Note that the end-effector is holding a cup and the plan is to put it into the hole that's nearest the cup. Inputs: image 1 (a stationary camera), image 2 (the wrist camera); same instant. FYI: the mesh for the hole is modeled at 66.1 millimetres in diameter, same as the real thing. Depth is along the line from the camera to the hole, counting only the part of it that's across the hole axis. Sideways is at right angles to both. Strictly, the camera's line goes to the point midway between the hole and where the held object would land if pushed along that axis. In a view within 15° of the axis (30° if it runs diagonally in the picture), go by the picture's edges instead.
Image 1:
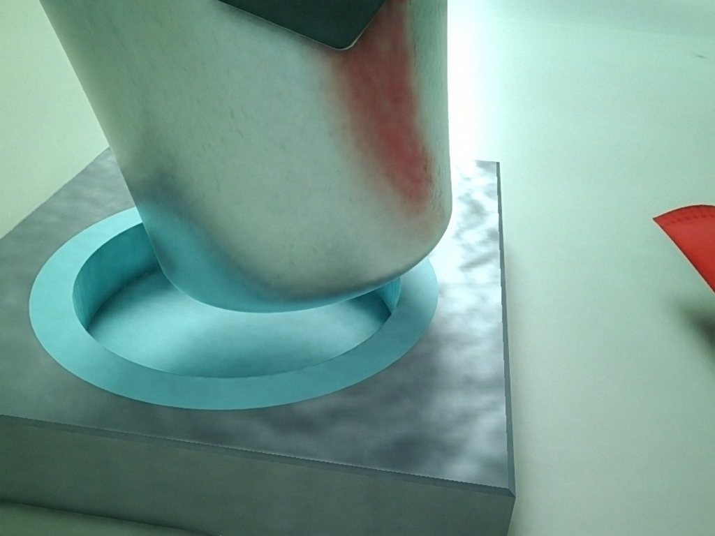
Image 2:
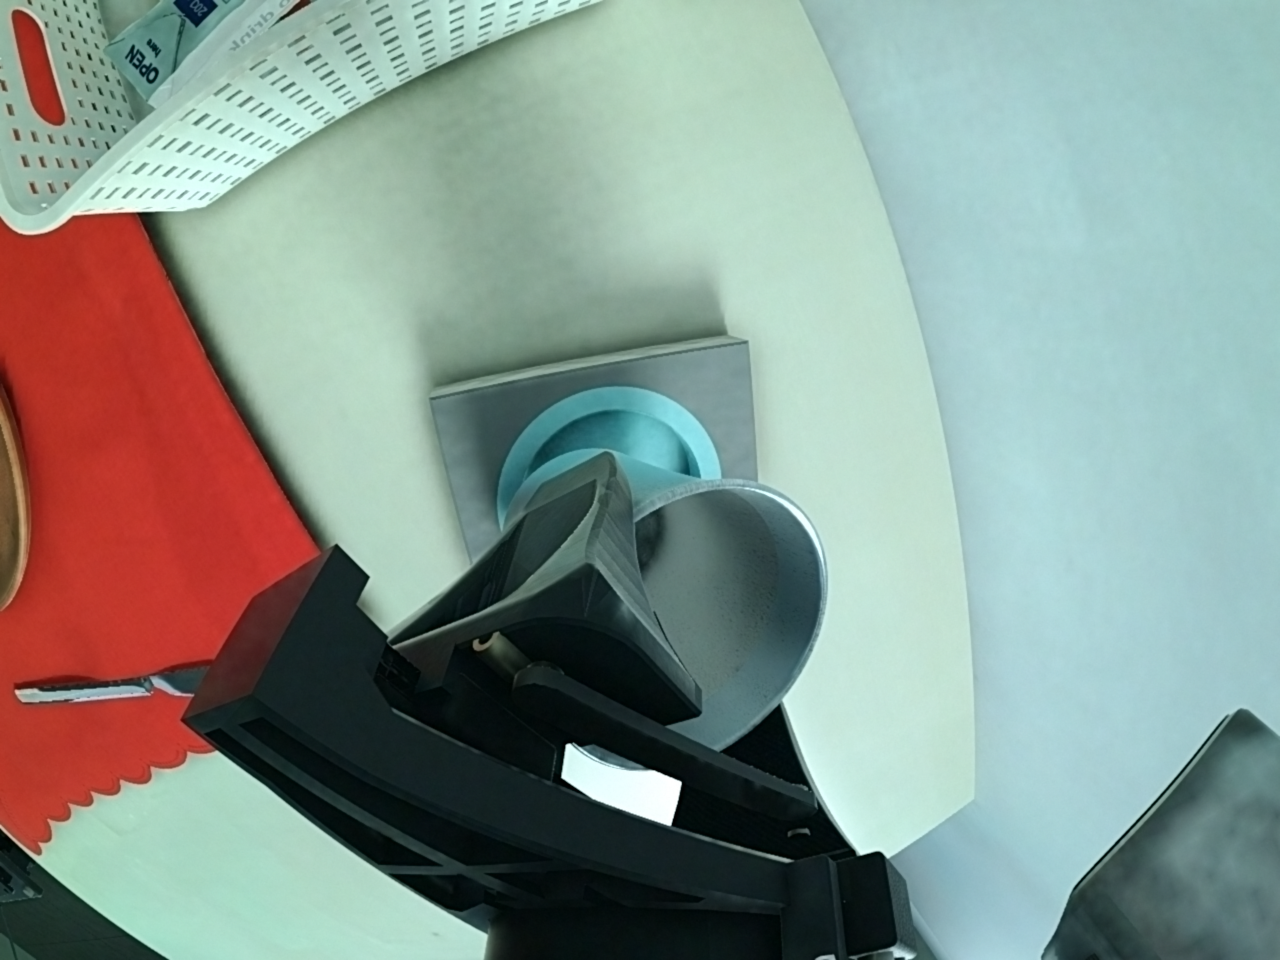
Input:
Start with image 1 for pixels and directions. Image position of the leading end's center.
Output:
(308, 236)

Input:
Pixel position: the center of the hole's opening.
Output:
(241, 274)

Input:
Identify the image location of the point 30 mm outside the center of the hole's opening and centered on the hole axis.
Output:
(235, 137)

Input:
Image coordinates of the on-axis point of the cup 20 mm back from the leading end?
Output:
(288, 147)

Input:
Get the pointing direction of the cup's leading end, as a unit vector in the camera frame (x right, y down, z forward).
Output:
[0.16, 0.84, 0.52]

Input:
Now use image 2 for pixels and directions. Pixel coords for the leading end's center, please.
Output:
(584, 532)

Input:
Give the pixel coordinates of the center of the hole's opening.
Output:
(613, 501)

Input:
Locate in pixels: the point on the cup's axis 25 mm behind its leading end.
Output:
(612, 559)

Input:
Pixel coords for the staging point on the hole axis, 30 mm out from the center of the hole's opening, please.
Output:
(634, 536)

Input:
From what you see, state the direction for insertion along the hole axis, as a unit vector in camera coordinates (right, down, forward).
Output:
[-0.25, -0.33, 0.91]

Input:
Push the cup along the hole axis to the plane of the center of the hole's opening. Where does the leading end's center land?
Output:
(580, 523)

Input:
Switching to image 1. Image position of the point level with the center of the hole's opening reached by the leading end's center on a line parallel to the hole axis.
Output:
(308, 267)

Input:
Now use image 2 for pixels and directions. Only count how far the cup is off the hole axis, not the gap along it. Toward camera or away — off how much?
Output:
2.4 mm away from the camera.

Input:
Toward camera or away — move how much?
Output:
2.4 mm toward the camera.

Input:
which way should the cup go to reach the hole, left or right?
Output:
right

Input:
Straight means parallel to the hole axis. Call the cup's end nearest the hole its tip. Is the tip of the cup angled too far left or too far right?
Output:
Too far left

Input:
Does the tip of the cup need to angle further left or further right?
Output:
Further right

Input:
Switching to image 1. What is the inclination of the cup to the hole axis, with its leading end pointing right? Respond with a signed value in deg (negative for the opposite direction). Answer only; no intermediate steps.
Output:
+11.7
